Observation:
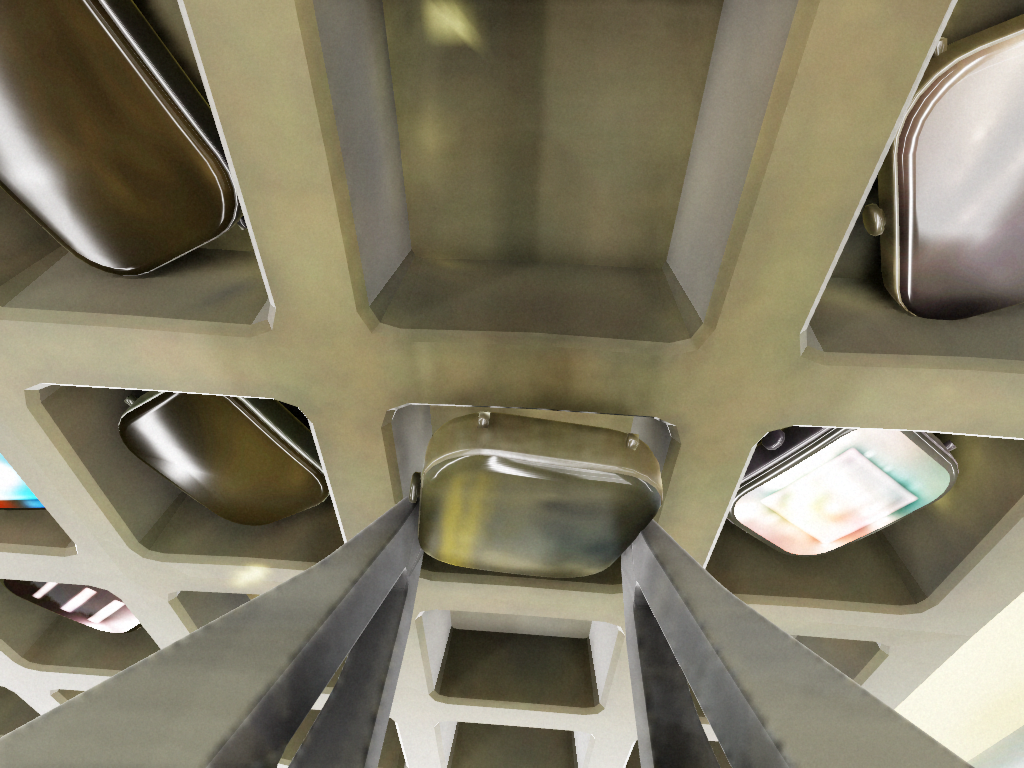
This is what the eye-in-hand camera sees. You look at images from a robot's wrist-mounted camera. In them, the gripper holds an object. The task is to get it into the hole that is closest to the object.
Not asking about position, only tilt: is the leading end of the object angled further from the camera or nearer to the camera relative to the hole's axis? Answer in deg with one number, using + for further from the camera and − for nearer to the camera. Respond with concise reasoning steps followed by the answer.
Leading end at (530, 475)
10 mm back along its center line: (528, 522)
If it were straight, that would be at (528, 516)
The difference has a component of 7.7 px further from the camera
At about 3.34 px/mm, that's 7.7 / 3.34 = 2.3 mm
Its rear end leans asin(2.3 / 10) = 13° that way, so its leading end points nearer to the camera
Answer: -13
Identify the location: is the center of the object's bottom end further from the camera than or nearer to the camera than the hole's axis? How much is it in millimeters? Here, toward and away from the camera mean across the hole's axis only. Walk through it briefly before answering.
Leading end at (530, 475), hole at (525, 512)
Gap along the axis ≈ 7.9 mm
Pushed straight in, it lands at (531, 446)
Its miss has a component of 65.5 px nearer to the camera
Scale that way ≈ 2.99 px/mm
Offset = 65.5 / 2.99 = 21.9 mm
Answer: Nearer, 21.9 mm
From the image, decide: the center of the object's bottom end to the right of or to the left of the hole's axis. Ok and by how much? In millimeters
Right, 0.7 mm
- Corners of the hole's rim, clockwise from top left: (377, 400), (688, 418), (634, 595), (408, 579)
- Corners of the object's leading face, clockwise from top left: (446, 397), (660, 428), (589, 529), (432, 509)
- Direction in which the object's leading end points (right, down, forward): [0.06, -0.79, 0.61]
